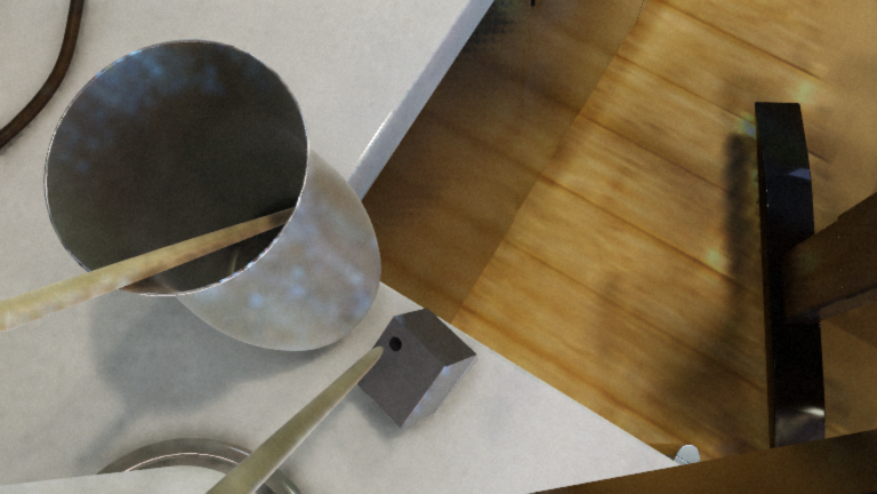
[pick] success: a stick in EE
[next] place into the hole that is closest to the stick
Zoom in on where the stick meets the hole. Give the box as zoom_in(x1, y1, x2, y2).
zoom_in(320, 280, 440, 400)
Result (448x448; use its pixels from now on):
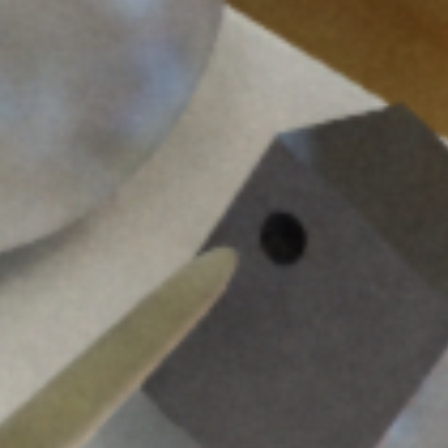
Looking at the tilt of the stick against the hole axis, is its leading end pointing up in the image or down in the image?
up
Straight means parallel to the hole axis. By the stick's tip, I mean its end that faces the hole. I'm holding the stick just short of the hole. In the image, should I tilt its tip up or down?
Down
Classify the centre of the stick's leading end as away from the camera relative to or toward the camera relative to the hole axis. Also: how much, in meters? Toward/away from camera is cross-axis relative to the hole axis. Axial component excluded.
toward, 0.0004 m
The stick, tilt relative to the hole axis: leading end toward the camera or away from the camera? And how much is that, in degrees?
away, 23 degrees
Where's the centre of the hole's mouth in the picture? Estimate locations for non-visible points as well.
[283, 238]
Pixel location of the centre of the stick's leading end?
[226, 257]
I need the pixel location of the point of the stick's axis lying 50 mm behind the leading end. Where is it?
[136, 344]
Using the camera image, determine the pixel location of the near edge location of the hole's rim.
[305, 231]
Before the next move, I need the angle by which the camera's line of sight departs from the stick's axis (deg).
14 degrees
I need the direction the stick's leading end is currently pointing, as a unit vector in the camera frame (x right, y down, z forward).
[0.09, -0.03, 1.00]
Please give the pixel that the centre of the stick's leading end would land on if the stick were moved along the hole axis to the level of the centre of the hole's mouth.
[286, 239]
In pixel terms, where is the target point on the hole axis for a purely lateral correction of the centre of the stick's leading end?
[223, 256]
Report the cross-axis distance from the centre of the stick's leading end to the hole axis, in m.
0.0004 m
